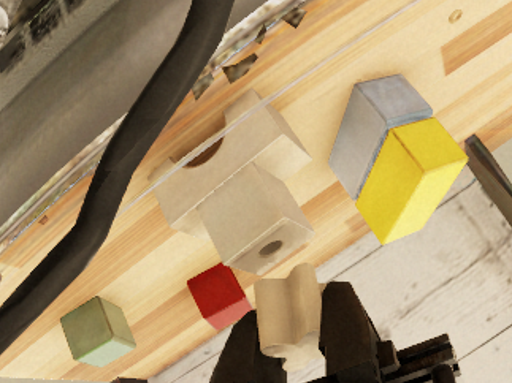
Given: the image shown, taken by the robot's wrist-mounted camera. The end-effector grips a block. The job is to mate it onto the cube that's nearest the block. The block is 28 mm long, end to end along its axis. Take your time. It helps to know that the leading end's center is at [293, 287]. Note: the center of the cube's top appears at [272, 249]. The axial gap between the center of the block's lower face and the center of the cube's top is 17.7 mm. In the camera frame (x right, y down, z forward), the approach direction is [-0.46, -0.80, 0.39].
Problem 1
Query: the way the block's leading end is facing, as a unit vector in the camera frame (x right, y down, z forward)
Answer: [-0.12, -0.78, 0.62]
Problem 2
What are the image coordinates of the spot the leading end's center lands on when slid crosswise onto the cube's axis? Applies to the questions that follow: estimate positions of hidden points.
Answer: [293, 286]
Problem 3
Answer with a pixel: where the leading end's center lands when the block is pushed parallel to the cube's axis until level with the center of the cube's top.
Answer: [272, 249]
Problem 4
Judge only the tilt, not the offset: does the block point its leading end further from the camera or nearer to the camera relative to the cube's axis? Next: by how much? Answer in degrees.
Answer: further, 17 degrees
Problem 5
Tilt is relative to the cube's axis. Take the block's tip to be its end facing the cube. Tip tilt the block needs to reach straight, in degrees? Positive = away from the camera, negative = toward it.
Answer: -17°
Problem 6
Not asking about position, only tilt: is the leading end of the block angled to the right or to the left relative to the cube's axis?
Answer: right
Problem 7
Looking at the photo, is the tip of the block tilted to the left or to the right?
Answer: To the right.
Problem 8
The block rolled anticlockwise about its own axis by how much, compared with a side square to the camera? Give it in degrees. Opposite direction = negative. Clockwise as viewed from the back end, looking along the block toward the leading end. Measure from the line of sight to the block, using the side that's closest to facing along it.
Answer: 21
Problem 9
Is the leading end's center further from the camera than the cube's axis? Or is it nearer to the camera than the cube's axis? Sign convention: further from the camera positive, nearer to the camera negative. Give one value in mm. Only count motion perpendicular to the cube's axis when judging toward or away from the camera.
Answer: 0
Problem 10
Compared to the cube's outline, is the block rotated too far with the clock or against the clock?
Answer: with
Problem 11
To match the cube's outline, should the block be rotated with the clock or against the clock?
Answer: against
